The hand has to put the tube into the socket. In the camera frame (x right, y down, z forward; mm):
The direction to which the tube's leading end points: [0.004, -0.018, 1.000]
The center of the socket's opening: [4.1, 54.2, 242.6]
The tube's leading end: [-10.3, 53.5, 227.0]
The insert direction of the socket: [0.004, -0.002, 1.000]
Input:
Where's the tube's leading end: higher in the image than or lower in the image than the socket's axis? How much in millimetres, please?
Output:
Higher, 1 mm

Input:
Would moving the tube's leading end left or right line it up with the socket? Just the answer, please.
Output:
Right

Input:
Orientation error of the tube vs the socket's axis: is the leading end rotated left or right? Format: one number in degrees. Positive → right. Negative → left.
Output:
0

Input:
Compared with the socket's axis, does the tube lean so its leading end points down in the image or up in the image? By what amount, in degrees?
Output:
Up, 1°
